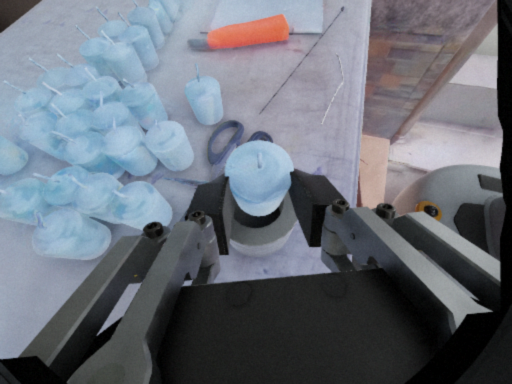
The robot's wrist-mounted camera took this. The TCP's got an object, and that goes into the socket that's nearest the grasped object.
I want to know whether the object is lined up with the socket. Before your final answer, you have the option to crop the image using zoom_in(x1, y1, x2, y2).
zoom_in(170, 100, 320, 250)
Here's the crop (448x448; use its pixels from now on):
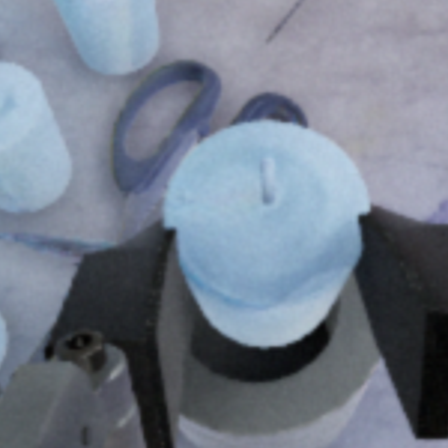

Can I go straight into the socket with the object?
No. Swing the object's upper end 4° away from the viewer, pivoting on its bottom. Move the object 2.5 mm to the left and 3.3 mm toward the viewer. Then slide it straight in.
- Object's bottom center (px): [265, 281]
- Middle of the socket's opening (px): [256, 300]
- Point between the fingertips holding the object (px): [262, 218]
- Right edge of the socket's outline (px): [339, 295]
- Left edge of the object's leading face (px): [196, 285]
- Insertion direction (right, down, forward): [0.03, 0.42, 0.91]
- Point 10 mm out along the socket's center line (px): [254, 284]
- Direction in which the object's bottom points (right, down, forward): [0.01, 0.35, 0.94]
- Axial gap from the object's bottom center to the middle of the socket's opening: 3.6 mm
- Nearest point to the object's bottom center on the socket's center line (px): [255, 295]
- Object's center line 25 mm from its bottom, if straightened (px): [262, 232]
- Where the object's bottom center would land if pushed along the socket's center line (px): [265, 287]
